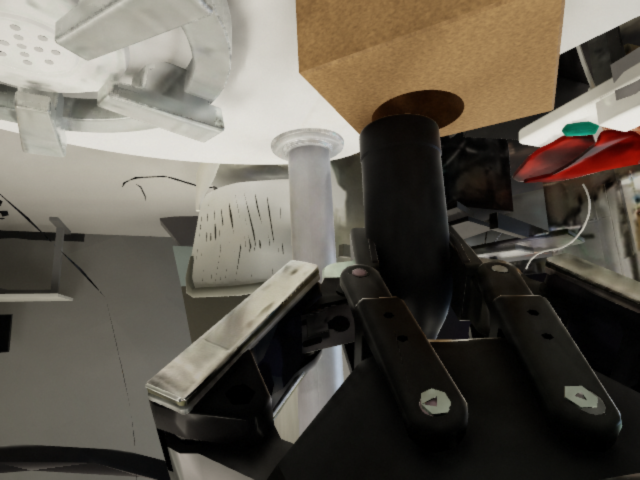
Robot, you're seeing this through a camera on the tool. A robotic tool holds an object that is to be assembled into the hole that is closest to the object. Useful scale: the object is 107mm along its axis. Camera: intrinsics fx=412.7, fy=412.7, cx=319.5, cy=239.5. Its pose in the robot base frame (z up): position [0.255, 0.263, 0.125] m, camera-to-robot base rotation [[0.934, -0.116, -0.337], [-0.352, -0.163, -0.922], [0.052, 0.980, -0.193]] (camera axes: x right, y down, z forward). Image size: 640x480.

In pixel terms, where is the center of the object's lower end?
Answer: (398, 130)

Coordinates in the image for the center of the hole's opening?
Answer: (416, 115)

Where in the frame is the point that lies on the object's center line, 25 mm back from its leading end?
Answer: (402, 189)

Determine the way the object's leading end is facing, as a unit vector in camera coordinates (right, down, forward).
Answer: [-0.03, -0.98, 0.19]

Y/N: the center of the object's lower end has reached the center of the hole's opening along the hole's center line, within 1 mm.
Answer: yes

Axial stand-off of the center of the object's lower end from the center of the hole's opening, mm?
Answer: 1 mm

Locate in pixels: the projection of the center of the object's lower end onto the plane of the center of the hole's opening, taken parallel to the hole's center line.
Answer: (398, 129)

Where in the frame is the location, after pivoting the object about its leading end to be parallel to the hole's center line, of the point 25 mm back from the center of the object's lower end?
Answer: (403, 189)

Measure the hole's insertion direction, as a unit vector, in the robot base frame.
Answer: [0.00, 0.00, -1.00]

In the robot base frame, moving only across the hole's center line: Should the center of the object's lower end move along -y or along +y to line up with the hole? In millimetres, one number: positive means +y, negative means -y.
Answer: 9

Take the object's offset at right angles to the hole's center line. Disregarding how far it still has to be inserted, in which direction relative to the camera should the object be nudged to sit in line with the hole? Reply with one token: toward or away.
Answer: toward

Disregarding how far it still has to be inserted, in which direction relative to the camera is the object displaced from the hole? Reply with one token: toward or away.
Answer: away

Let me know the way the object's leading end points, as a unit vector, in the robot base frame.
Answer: [0.02, -0.01, -1.00]

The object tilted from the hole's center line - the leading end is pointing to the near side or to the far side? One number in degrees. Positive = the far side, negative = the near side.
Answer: 0

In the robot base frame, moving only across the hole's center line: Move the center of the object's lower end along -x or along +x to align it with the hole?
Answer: +x

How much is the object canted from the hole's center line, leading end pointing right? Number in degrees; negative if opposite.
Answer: 1

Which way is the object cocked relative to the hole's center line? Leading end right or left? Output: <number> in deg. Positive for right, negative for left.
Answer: 1
